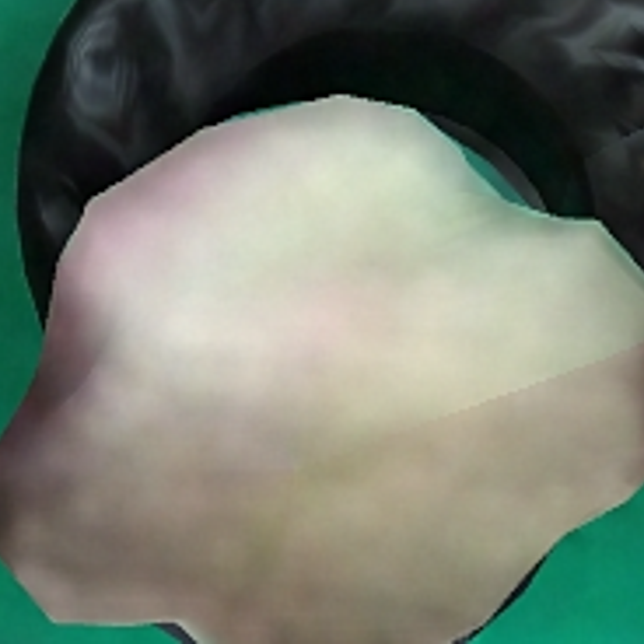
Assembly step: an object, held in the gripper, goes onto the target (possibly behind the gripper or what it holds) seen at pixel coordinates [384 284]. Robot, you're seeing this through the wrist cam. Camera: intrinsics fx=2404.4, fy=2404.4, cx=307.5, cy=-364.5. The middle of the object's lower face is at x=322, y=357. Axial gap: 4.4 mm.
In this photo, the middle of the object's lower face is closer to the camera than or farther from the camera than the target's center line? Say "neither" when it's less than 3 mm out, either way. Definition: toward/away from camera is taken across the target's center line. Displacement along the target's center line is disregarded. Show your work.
Leading end at x=322, y=357, target at x=384, y=284
Gap along the axis ≈ 4.4 mm
Pushed straight on, it lands at x=324, y=321
Its miss has a component of 37.4 px farther from the camera
Scale that way ≈ 19.09 px/mm
Offset = 37.4 / 19.09 = 2.0 mm
Final answer: neither
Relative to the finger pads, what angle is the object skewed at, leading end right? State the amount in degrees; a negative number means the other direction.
1
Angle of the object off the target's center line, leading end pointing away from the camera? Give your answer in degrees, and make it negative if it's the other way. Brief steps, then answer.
Leading end at x=322, y=357
10 mm back along its center line: x=319, y=427
If it were straight, that would be at x=319, y=449
The difference has a component of 21.8 px closer to the camera
At about 21.47 px/mm, that's 21.8 / 21.47 = 1.0 mm
Its tail end leans asin(1.0 / 10) = 6° that way, so its leading end points farther from the camera
Final answer: 6
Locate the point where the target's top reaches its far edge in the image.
x=383, y=461
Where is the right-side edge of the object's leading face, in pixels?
x=580, y=358
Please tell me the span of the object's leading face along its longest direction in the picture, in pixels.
515
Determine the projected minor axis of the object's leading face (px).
507
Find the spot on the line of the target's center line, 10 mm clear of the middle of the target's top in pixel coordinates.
x=386, y=366
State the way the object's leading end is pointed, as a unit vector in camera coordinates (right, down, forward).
[0.02, -0.01, 1.00]
